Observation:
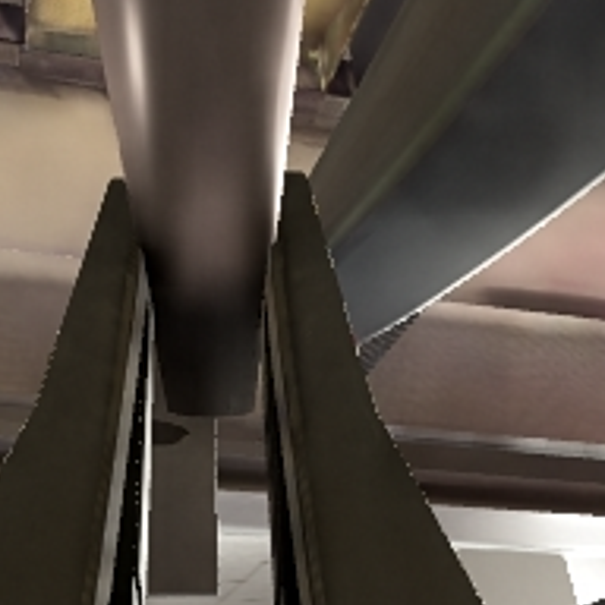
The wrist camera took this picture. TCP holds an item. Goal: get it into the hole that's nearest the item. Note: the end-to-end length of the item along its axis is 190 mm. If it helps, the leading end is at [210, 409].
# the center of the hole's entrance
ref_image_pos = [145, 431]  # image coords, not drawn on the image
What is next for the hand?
Tilt the item's tail end 13.6° right and 7.8° down in the image, pivoting on its leading end. Shift the item 10 mm left and 2 mm down in the image. Then slide it straight in.
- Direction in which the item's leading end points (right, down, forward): [0.05, 0.49, 0.87]
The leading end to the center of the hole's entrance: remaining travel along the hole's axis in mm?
Can't tell exactly when looking along the axis: roughly 7 to 25 mm. A side view would help.
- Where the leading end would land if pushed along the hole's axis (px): [192, 423]
